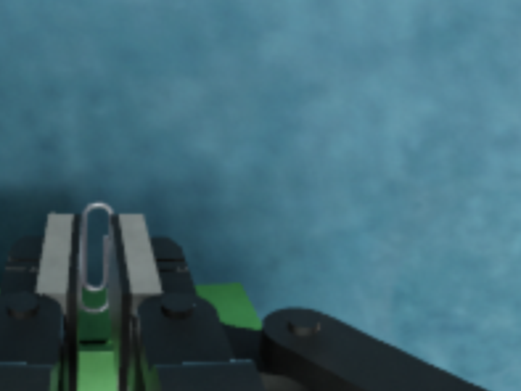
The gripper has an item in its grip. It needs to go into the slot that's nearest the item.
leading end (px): [94, 312]
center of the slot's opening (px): [98, 342]
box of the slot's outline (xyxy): [78, 339, 118, 344]
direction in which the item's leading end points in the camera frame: [-0.02, 0.91, 0.41]
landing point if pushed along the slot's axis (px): [94, 331]
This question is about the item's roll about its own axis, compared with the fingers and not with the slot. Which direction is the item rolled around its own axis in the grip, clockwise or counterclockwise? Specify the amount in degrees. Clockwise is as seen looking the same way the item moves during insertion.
Hard to tell from this view: somewhere between 26° clockwise and 10° counterclockwise. A closer look or another angle would help.
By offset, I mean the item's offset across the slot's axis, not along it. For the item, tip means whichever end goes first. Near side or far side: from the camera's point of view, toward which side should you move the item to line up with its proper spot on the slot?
Near side
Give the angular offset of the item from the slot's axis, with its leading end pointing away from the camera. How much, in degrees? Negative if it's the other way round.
11
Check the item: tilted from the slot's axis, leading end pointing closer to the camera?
no
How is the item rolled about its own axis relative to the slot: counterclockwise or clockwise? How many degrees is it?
Hard to tell from this view: somewhere between 7° clockwise and 29° counterclockwise. A closer look or another angle would help.
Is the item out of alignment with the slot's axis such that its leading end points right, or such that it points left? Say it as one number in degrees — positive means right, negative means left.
-1
